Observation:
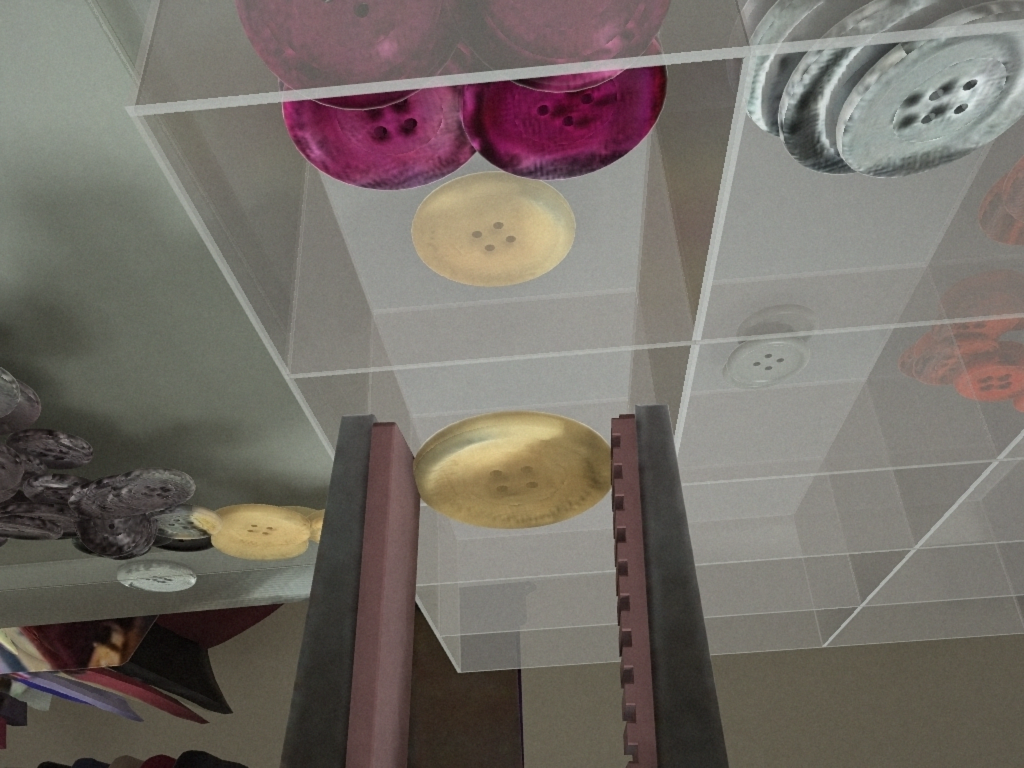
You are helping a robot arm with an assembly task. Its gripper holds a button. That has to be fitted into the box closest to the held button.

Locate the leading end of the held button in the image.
(513, 464)
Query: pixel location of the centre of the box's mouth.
(504, 438)
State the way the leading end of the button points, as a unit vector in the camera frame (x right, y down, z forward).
[-0.03, -0.80, 0.60]
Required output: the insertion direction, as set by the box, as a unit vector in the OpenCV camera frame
[-0.05, -0.86, 0.51]
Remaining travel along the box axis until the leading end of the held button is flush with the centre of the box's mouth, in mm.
8.2 mm
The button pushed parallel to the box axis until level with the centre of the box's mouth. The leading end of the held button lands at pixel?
(511, 415)
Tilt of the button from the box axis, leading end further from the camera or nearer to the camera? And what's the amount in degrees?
further, 6.4°
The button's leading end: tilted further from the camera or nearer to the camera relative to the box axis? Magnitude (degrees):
further, 6.4°
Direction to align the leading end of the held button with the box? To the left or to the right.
left
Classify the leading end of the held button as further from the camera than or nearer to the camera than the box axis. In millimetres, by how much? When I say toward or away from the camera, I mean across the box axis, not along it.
nearer, 7.6 mm
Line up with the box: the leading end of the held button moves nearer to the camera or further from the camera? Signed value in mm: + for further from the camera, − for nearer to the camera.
+7.6
